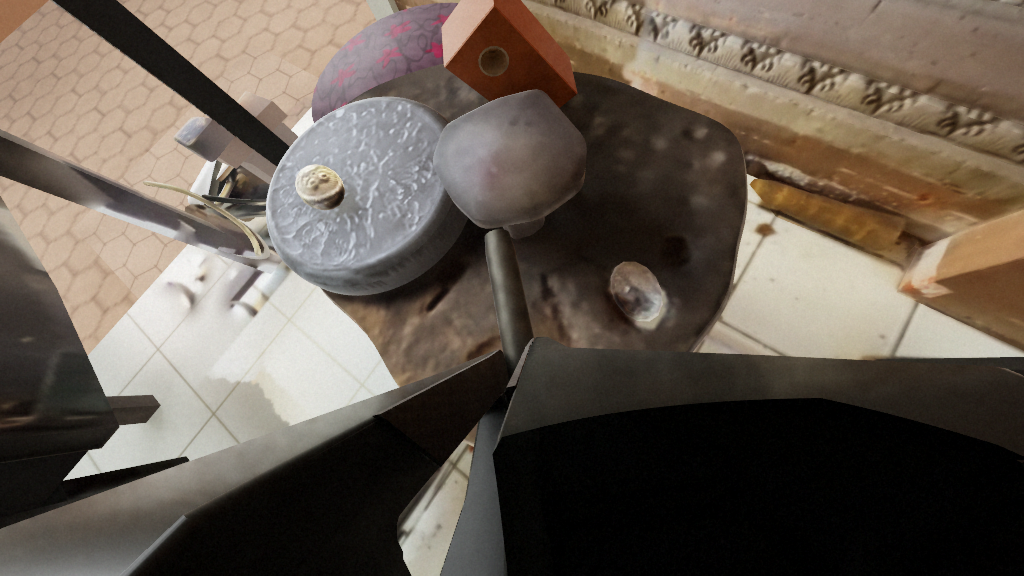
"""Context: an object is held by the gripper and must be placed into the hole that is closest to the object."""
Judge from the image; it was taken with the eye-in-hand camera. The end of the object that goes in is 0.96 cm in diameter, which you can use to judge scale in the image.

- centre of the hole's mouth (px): [493, 61]
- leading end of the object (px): [497, 235]
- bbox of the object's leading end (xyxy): [484, 228, 509, 242]
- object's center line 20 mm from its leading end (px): [508, 291]
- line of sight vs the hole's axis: 37°

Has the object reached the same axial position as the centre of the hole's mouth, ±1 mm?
no
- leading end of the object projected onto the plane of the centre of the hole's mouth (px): [478, 64]

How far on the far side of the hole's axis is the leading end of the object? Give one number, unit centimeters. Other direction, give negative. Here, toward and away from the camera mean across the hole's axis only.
0.0

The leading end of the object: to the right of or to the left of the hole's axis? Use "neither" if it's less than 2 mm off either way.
left

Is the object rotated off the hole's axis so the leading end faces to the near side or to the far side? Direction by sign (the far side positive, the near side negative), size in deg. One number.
3

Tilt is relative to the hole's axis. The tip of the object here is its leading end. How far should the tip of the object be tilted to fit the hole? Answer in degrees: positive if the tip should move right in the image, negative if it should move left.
+5°

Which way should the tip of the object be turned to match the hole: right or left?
Right
